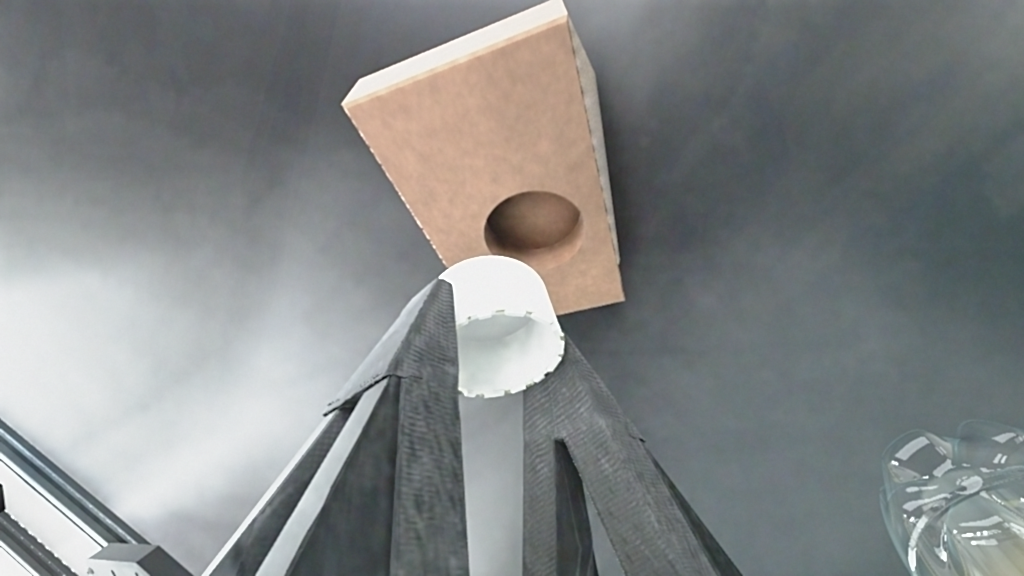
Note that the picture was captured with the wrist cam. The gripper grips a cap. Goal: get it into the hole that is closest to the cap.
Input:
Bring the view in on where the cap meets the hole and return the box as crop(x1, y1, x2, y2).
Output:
crop(310, 110, 630, 430)
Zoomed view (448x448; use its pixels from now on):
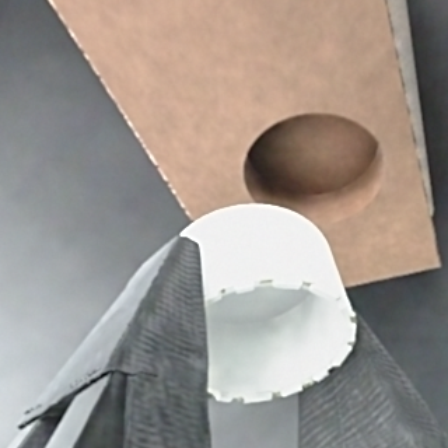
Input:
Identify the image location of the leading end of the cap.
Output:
[246, 266]
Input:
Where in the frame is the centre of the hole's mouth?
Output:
[314, 174]
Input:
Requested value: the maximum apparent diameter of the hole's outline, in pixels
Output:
142 px
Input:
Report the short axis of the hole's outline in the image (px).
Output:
112 px
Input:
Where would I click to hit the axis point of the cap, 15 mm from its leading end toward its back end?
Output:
[258, 332]
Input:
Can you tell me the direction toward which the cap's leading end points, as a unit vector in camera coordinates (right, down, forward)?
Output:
[-0.17, -0.68, 0.71]
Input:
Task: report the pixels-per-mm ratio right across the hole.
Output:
4.6
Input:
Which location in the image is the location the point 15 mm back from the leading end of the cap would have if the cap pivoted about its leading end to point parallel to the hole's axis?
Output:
[242, 336]
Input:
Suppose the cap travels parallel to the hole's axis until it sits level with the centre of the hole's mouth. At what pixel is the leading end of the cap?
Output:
[252, 166]
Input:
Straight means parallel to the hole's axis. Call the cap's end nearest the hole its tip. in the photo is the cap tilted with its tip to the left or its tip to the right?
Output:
left
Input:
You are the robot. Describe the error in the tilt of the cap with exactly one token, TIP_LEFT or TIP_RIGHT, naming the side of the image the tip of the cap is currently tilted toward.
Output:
TIP_LEFT
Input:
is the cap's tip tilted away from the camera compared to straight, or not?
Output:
yes
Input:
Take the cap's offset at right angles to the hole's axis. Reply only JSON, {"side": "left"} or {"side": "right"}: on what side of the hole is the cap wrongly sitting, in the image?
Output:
{"side": "left"}
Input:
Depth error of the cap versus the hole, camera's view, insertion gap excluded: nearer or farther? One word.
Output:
nearer
